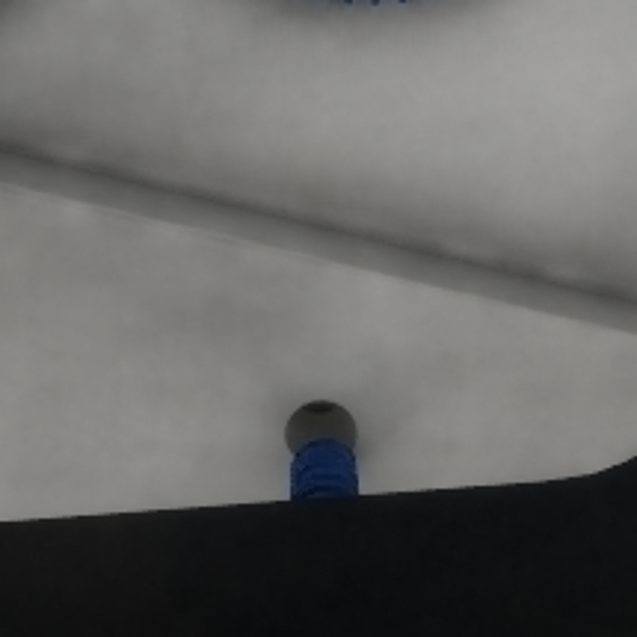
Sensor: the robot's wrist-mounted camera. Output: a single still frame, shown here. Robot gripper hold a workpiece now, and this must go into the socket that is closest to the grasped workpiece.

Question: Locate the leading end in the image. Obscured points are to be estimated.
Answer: (323, 465)
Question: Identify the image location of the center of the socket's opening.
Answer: (321, 434)
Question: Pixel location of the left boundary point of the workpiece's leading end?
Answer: (290, 467)
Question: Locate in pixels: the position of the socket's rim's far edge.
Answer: (322, 466)
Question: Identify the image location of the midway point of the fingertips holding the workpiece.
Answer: (312, 543)
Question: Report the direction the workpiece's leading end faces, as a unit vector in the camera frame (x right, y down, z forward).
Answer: [-0.04, -0.25, 0.97]
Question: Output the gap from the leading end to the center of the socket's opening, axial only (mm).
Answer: 3 mm
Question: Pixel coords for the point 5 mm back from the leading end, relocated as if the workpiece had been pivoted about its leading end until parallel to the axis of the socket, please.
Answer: (324, 487)
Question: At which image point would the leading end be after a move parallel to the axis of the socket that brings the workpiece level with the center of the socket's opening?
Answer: (323, 453)
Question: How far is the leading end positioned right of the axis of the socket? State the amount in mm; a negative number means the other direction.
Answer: 0
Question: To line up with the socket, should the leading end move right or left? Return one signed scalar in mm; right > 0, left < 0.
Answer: 0
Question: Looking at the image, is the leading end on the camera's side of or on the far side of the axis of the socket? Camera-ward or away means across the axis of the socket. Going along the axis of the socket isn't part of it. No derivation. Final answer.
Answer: far side
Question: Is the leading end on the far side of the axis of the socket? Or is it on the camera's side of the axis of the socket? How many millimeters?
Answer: far side, 3 mm
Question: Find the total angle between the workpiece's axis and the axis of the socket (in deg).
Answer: 1°
